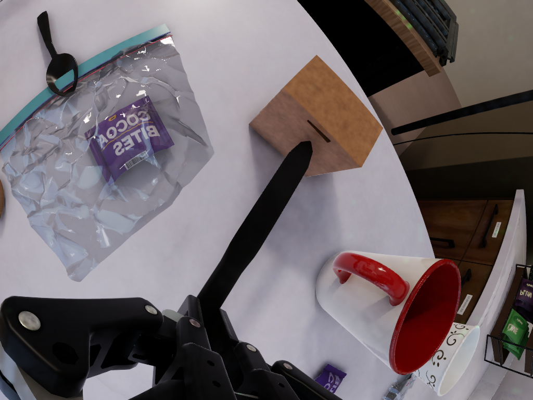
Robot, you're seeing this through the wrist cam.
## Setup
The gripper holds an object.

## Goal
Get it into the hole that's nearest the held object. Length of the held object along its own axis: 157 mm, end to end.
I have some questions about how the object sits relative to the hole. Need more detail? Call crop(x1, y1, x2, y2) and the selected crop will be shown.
crop(240, 90, 360, 210)
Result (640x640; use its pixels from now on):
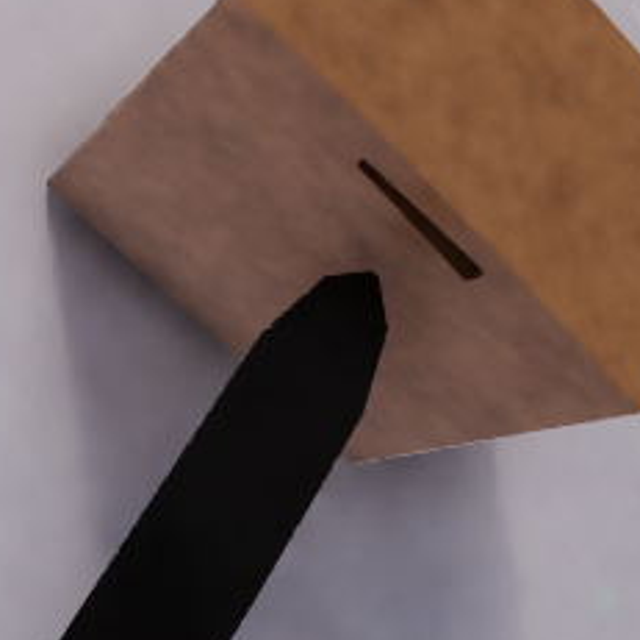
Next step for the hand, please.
Tilt the object's tail end 4° left, pivoting on its leading end. Shift the object 10.2 mm towards the camera. Then guide it straight in.
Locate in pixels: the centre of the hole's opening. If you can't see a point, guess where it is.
[416, 221]
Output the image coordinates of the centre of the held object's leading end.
[374, 273]
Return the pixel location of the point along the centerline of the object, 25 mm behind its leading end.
[272, 436]
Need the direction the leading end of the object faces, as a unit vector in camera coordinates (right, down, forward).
[0.53, -0.82, 0.20]
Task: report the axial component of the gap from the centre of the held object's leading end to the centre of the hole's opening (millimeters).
3.1
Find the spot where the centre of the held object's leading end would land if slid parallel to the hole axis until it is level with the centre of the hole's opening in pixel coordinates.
[387, 256]
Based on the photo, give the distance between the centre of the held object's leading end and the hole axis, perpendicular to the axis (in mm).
10.2
